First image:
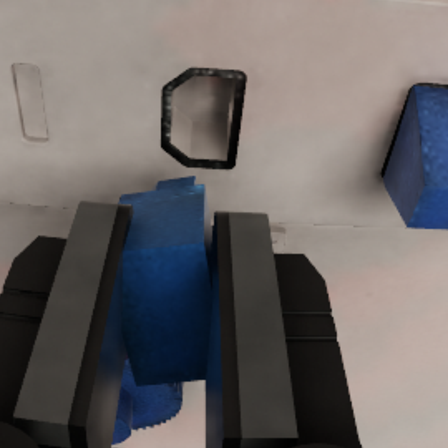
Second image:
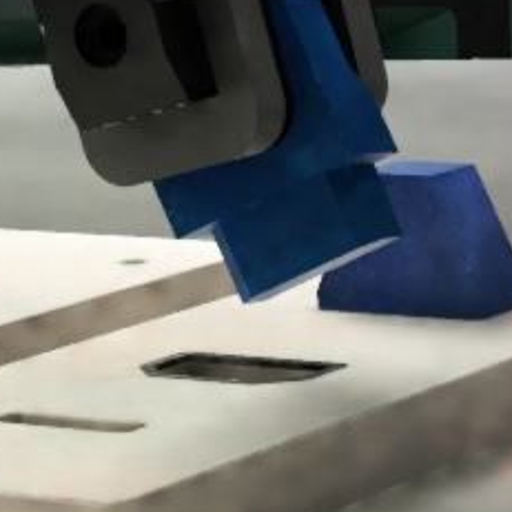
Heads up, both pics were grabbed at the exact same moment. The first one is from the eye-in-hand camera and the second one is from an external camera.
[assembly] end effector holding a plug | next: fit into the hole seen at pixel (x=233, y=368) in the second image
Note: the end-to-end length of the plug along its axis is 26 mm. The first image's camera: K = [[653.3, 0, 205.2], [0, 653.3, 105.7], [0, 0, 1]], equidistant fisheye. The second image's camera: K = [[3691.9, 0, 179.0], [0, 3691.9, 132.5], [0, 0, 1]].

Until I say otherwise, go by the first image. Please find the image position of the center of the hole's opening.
[201, 121]
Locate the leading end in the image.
[177, 226]
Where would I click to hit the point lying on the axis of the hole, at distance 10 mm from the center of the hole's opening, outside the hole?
[198, 166]
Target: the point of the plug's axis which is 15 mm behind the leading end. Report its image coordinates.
[173, 273]
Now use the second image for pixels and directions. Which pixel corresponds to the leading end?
[319, 272]
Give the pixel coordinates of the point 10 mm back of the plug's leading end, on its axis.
[280, 181]
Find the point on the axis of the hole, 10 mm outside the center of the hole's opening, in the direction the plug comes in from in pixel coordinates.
[228, 274]
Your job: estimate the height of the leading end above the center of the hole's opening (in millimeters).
11.4
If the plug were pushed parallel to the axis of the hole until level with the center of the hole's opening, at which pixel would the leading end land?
[324, 382]
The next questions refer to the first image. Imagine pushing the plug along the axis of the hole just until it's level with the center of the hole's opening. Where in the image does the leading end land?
[181, 175]
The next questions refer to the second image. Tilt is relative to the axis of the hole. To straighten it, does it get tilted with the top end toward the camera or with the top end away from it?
Top toward
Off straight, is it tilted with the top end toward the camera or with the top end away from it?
Top away
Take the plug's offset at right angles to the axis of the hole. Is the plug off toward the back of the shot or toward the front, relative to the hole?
Toward the front
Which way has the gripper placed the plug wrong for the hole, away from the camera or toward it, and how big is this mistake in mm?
Toward the camera, 9.4 mm.
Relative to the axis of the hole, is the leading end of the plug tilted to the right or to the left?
right
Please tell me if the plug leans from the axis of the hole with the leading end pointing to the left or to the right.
right
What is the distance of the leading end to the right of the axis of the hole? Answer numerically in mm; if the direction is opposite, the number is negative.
9.3
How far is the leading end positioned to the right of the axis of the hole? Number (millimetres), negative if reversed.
9.3
